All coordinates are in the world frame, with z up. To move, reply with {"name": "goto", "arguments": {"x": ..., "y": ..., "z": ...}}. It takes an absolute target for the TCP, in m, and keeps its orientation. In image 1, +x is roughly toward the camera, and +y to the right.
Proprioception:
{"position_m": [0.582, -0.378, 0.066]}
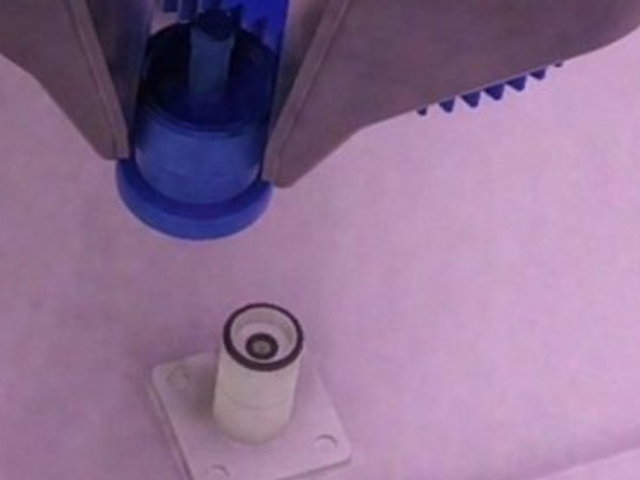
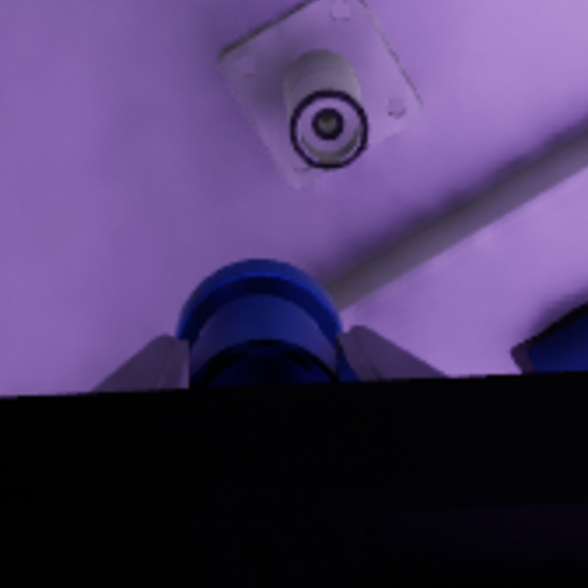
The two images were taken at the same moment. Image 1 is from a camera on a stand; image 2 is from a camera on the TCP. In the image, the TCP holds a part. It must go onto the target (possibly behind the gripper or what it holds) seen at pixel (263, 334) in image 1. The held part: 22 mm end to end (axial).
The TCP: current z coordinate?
0.066 m
